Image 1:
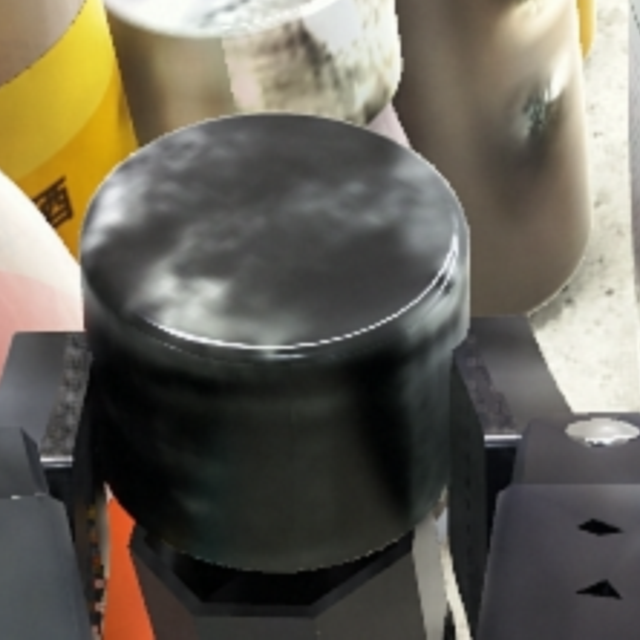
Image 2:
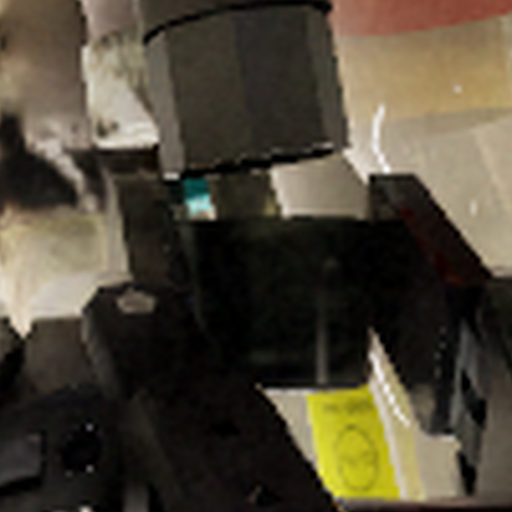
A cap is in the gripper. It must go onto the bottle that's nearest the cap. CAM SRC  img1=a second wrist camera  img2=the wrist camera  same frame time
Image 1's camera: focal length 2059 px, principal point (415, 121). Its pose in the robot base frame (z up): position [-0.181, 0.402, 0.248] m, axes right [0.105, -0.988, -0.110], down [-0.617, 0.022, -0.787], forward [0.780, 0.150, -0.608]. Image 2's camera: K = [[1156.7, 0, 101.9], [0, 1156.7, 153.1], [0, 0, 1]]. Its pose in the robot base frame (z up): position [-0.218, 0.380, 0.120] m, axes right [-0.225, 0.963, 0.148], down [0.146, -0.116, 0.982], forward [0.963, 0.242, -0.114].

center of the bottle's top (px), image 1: (279, 502)
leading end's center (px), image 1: (280, 431)
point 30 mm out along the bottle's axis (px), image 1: (225, 263)
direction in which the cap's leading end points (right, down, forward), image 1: [-0.01, 0.80, 0.60]
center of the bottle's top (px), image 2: (256, 163)
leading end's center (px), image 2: (256, 222)
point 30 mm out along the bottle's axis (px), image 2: (289, 362)
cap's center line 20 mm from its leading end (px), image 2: (261, 356)
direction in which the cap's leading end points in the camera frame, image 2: [-0.02, -0.99, 0.11]
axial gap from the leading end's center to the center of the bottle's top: 8.7 mm
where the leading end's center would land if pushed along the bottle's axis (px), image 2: (246, 165)
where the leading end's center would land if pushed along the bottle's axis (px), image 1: (294, 495)
